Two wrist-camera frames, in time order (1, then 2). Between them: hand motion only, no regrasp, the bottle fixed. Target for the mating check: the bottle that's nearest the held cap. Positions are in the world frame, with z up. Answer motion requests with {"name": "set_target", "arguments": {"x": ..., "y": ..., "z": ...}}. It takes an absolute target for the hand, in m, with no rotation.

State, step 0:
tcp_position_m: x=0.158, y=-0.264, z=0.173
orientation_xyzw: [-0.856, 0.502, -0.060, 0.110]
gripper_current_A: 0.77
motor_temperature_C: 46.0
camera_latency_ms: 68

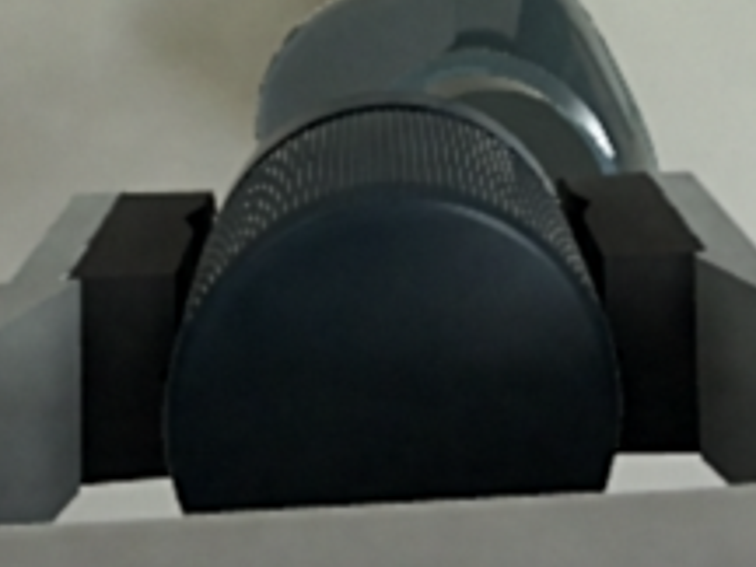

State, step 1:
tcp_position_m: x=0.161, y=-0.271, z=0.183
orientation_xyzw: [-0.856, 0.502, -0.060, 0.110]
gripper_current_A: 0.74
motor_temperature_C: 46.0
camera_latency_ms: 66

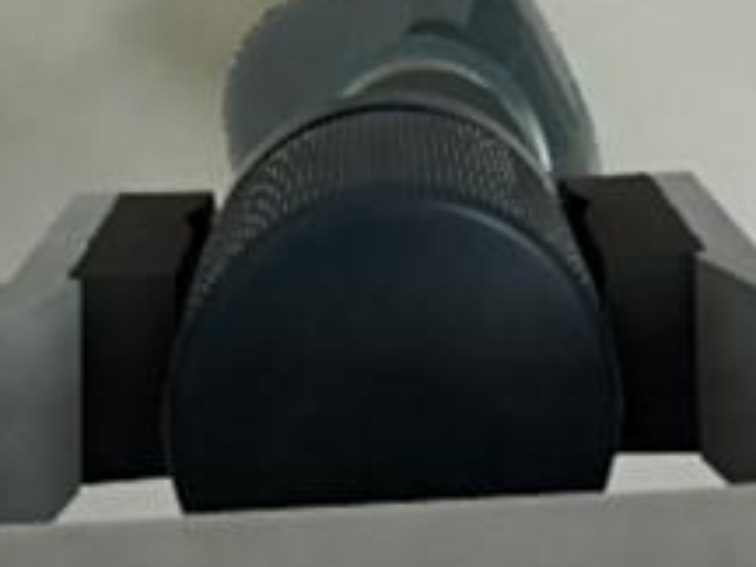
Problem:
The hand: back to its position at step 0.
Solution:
{"name": "set_target", "arguments": {"x": 0.158, "y": -0.264, "z": 0.173}}
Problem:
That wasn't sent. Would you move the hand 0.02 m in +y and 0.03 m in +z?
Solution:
{"name": "set_target", "arguments": {"x": 0.161, "y": -0.251, "z": 0.213}}
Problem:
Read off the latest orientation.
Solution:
[-0.856, 0.502, -0.060, 0.110]
